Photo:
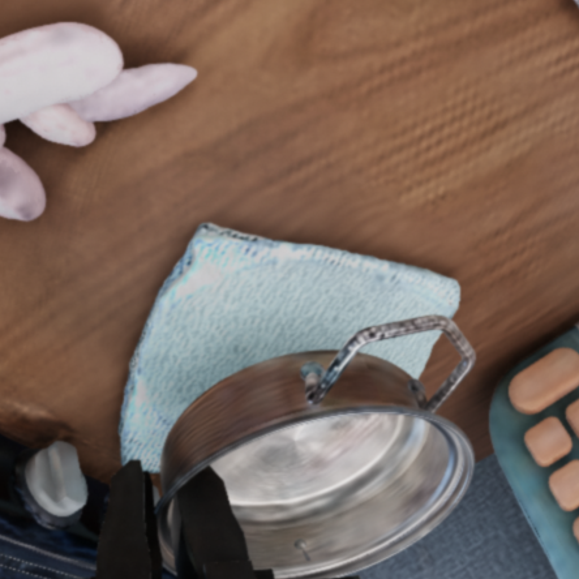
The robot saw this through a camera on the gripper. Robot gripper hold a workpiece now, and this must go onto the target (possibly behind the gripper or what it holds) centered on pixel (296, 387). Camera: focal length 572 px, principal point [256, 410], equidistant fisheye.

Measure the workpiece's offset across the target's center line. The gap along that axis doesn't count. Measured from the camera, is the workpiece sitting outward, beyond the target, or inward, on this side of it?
Inward
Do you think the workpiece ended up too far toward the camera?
Yes
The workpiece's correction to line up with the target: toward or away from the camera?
Away
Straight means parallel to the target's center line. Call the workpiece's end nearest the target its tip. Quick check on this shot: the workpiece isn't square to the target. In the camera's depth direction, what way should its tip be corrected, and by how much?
Toward the camera, 2.4°
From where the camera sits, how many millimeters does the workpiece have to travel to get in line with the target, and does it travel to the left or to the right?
7.4 mm, to the right
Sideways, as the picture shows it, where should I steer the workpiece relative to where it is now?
Further right
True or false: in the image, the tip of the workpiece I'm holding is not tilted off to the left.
True
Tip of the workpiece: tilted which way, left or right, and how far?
3.0° to the right
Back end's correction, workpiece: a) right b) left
a
